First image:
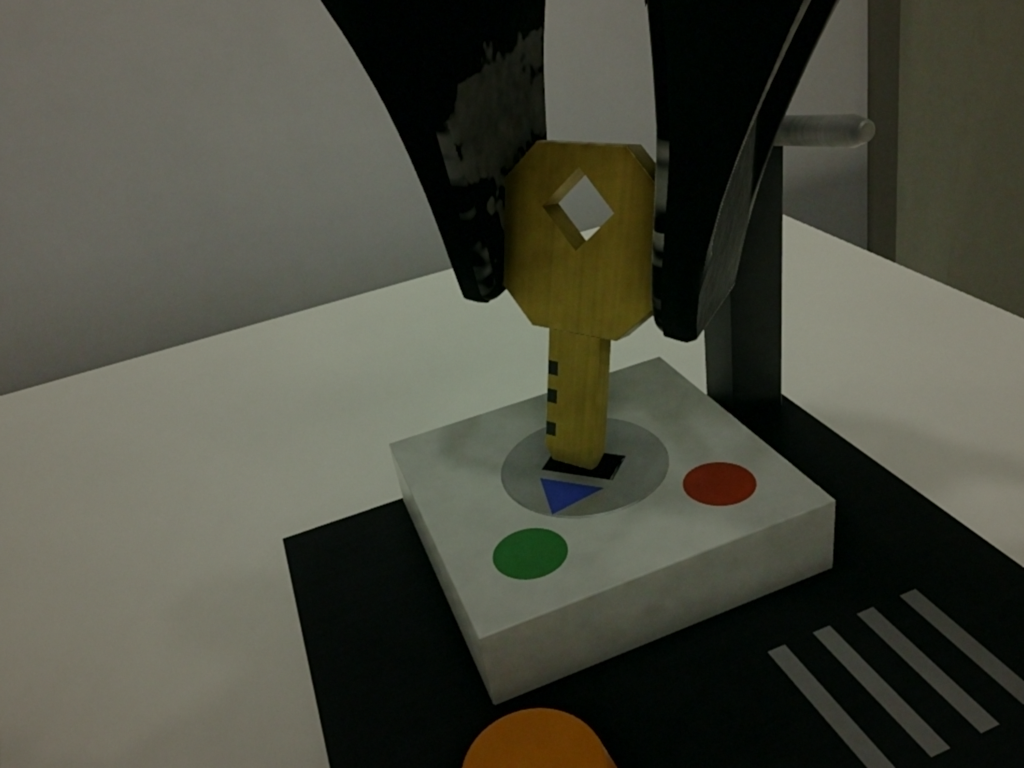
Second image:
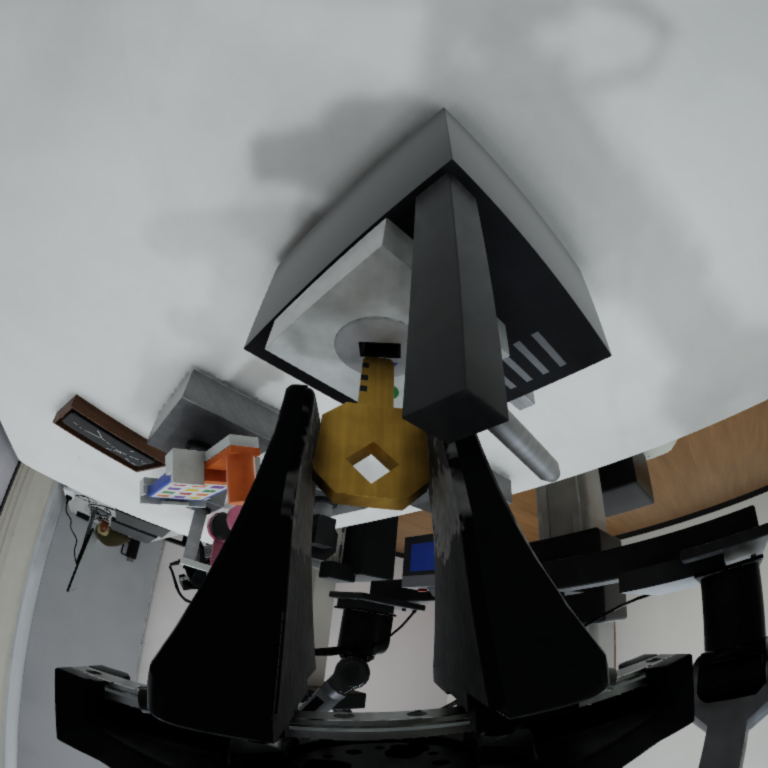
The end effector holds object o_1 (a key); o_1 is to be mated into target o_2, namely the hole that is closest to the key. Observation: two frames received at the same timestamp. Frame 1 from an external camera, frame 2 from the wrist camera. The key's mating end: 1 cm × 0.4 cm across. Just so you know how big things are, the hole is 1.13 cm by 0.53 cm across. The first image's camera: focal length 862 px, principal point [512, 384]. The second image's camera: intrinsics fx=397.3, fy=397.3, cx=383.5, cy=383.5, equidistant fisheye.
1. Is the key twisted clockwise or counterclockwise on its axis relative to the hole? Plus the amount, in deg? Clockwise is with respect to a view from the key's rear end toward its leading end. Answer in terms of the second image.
9.1° clockwise

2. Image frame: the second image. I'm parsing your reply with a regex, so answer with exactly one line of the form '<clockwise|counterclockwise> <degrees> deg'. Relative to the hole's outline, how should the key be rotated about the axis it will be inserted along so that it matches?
counterclockwise 9.1 deg

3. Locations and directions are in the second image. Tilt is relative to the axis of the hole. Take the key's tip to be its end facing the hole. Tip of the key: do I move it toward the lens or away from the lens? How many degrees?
Toward the lens, 14.6°

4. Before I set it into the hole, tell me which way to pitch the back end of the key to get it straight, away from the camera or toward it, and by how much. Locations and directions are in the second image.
Away from the camera by 14.6°

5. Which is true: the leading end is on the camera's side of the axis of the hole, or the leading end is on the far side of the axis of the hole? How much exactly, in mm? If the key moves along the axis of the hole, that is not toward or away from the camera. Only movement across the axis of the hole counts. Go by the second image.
2.8 mm to the far side

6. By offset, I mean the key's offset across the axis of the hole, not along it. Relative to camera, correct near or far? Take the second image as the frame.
Near

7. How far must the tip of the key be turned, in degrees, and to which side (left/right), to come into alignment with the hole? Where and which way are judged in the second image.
2.0 degrees, right

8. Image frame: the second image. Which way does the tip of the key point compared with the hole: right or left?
Left

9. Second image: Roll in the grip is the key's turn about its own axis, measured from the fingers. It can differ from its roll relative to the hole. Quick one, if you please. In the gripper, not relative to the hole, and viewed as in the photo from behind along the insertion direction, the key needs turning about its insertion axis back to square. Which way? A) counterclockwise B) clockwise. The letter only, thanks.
A

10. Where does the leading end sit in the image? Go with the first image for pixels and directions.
[574, 463]

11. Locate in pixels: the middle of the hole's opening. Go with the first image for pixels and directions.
[583, 462]

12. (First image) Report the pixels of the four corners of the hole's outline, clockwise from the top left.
[558, 448], [621, 457], [610, 477], [546, 468]

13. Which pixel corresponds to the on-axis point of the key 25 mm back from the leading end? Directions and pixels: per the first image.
[580, 324]

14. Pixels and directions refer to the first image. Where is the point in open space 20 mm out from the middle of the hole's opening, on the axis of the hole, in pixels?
[570, 365]

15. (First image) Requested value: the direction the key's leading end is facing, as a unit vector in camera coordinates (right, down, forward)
[-0.02, 0.95, 0.32]

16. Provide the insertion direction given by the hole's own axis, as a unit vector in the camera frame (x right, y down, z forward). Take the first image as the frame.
[0.15, 0.86, 0.50]

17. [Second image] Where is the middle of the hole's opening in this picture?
[380, 350]

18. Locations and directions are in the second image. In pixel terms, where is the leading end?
[378, 359]

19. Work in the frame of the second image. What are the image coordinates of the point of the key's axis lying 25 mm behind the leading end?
[374, 413]

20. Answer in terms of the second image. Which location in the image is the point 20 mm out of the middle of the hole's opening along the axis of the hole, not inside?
[373, 402]

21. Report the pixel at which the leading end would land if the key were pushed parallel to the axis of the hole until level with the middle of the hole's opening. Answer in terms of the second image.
[378, 355]

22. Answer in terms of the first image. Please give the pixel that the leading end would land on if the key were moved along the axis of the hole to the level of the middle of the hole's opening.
[575, 471]

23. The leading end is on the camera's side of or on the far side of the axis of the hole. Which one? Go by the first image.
camera's side

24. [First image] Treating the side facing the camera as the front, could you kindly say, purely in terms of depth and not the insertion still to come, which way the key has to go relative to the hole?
Toward the back
